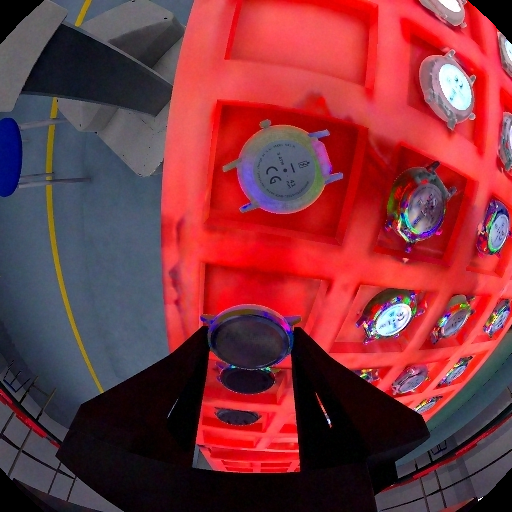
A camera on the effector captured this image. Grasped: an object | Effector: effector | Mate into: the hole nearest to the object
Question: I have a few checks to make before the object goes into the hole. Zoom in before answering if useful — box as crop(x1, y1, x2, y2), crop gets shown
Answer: crop(130, 190, 380, 440)
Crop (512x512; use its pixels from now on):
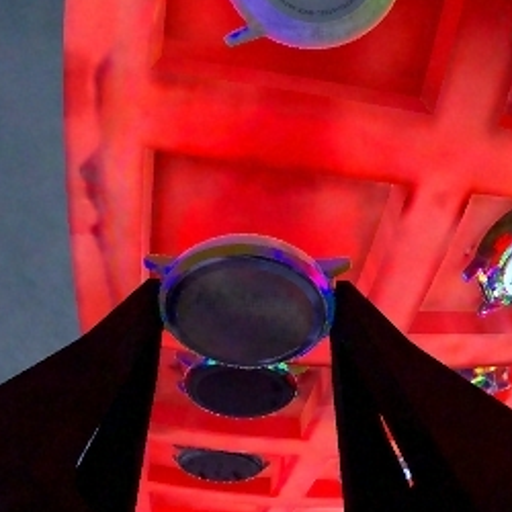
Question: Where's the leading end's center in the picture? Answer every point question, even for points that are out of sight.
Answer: (247, 288)
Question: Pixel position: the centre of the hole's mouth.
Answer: (262, 255)
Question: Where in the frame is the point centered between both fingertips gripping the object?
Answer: (246, 299)
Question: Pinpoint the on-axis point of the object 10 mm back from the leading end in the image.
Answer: (245, 316)
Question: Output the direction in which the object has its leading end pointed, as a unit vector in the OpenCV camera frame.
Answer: [0.03, -0.40, 0.91]
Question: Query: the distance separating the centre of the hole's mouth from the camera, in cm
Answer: 13.0 cm
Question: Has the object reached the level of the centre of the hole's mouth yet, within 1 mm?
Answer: no
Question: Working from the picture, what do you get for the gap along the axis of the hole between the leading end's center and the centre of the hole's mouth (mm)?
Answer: 12.5 mm
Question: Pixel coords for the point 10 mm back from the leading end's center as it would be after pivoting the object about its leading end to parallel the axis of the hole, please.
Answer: (245, 316)
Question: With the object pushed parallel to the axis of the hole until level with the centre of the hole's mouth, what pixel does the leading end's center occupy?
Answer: (250, 257)
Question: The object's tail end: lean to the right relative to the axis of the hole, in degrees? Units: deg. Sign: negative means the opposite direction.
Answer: 0
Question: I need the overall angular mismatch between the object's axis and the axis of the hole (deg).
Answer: 1°
